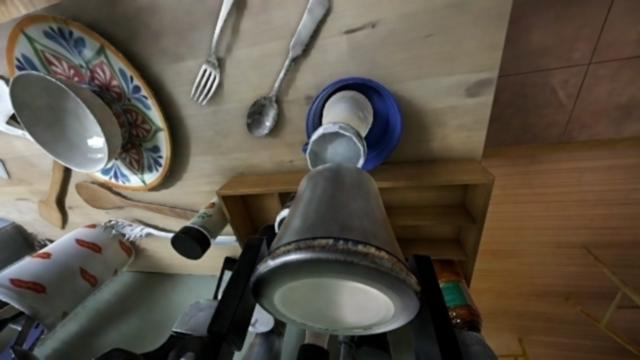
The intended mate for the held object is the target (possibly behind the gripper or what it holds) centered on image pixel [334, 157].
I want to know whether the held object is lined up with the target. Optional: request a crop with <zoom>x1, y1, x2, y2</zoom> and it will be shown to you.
<zoom>190, 10, 500, 320</zoom>
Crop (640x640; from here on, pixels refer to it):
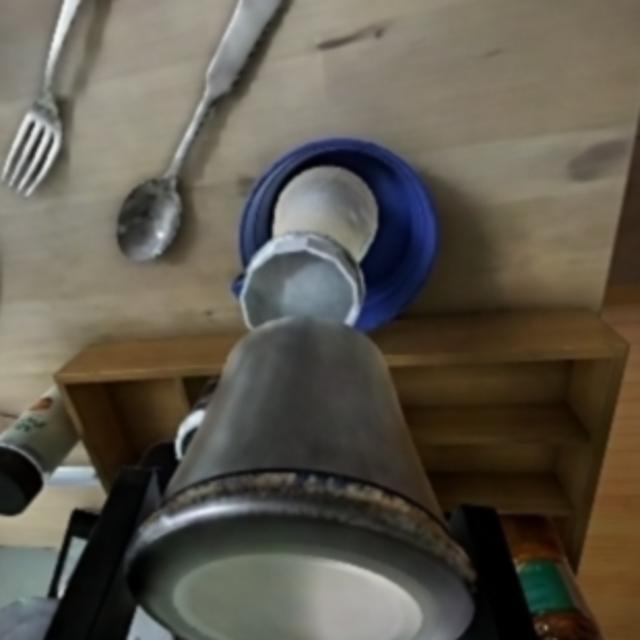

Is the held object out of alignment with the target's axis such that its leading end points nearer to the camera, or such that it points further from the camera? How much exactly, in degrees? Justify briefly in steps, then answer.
Leading end at (305, 383)
50 mm back along its center line: (297, 546)
If it were straight, that would be at (277, 520)
The difference has a component of 22.9 px further from the camera
At about 3.33 px/mm, that's 22.9 / 3.33 = 6.9 mm
Its tail end leans asin(6.9 / 50) = 8° that way, so its leading end points nearer to the camera
=> nearer, 8 degrees

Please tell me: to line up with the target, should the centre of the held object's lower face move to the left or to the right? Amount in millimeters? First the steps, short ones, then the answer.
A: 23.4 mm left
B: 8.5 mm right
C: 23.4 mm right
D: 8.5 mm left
Leading end at (305, 383), target at (298, 305)
Gap along the axis ≈ 39.7 mm
Pushed straight on, it lands at (317, 326)
Its miss has a component of 23.2 px to the right
Scale that way ≈ 2.72 px/mm
Offset = 23.2 / 2.72 = 8.5 mm
=> D

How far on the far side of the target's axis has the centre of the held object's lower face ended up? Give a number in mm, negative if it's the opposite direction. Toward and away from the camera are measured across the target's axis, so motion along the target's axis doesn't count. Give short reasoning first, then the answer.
Leading end at (305, 383), target at (298, 305)
Gap along the axis ≈ 39.7 mm
Pushed straight on, it lands at (317, 326)
Its miss has a component of 15.6 px further from the camera
Scale that way ≈ 2.48 px/mm
Offset = 15.6 / 2.48 = 6.3 mm
=> 6.3
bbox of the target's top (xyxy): [240, 245, 359, 357]
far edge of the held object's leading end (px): (289, 436)
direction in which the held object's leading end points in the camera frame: [0.10, -0.61, 0.79]
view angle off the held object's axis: 42 degrees
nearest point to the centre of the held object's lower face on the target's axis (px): (281, 358)
